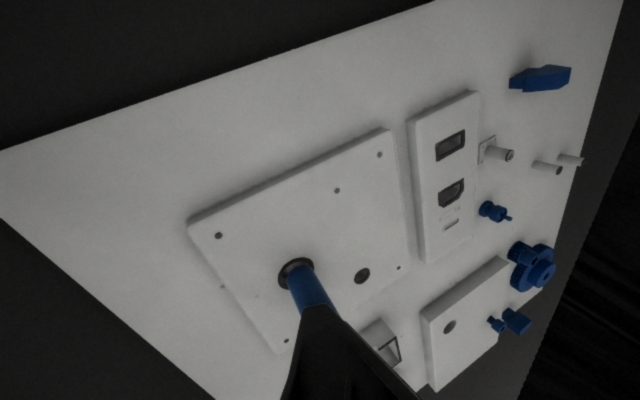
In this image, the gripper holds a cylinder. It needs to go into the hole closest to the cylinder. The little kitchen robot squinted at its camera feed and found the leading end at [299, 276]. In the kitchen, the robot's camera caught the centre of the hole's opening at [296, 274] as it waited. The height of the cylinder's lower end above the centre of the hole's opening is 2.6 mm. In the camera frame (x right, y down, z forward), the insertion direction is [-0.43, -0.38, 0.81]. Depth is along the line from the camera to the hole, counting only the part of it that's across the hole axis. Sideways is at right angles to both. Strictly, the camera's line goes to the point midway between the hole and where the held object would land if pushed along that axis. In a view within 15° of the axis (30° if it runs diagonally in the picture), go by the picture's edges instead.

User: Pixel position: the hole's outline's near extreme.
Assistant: [290, 264]

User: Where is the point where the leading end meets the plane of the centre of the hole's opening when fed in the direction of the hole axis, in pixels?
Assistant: [298, 273]

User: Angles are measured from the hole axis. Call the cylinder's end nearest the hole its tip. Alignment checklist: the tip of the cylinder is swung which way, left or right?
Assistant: right

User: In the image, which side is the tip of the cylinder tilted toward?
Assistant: Right

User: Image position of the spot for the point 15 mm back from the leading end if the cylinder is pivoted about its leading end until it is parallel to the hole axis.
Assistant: [310, 294]

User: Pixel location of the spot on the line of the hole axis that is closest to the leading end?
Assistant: [298, 277]

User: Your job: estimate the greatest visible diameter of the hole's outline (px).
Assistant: 31

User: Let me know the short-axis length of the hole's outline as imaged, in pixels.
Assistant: 22

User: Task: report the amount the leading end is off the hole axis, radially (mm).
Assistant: 1.0
